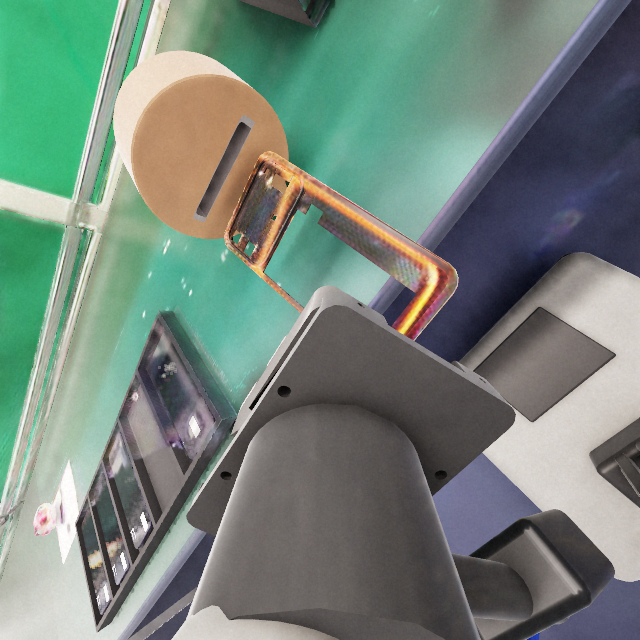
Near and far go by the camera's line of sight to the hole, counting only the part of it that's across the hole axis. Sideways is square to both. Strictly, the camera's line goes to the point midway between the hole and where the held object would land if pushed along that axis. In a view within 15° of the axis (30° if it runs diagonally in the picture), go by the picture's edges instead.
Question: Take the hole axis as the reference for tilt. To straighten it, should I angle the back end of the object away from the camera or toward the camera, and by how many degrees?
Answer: Toward the camera, 6 degrees

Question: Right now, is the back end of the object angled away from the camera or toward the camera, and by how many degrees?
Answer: Away from the camera, 6 degrees

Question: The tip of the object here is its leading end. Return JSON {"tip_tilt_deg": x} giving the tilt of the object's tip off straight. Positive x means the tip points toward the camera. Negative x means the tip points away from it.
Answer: {"tip_tilt_deg": 6}

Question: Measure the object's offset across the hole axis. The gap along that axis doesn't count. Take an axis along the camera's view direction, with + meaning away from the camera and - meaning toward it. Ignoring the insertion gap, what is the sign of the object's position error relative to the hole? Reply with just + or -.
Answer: +

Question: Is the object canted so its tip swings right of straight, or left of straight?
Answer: Left

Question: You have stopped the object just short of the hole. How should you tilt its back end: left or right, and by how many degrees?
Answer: Left, 10°

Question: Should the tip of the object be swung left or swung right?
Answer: It should be swung right.
